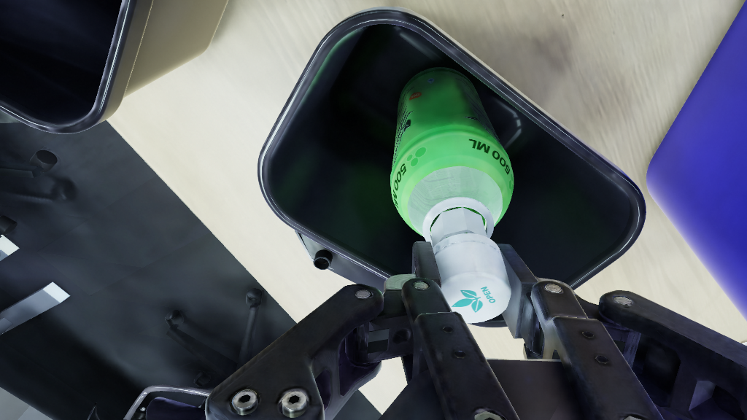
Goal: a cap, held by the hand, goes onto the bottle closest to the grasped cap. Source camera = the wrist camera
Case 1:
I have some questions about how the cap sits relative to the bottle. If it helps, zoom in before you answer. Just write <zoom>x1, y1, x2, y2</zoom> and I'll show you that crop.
<zoom>410, 230, 520, 340</zoom>
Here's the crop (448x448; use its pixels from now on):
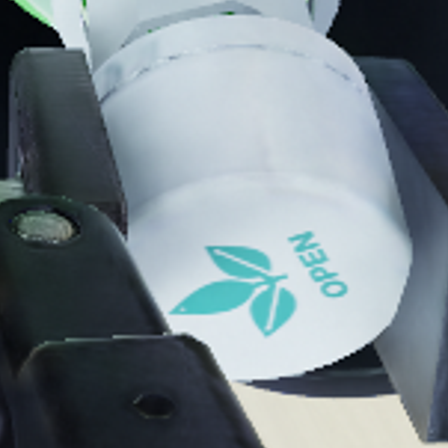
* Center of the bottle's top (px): (212,97)
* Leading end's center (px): (217,121)
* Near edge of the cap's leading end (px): (199,14)
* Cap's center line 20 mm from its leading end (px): (248,281)
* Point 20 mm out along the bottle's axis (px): (234,233)
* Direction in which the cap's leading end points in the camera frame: [0.04, -0.62, 0.78]
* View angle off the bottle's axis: 39°
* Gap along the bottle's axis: 3.9 mm
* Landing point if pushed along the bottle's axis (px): (213,97)
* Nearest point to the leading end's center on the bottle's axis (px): (216,122)
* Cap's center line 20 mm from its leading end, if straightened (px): (240,263)

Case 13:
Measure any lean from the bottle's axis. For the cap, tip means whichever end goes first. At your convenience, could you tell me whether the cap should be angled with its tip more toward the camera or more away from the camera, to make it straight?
Away

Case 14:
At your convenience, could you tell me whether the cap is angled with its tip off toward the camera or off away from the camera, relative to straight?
Toward

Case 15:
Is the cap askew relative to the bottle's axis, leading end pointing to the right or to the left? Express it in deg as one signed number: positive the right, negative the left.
-1
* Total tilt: 7°
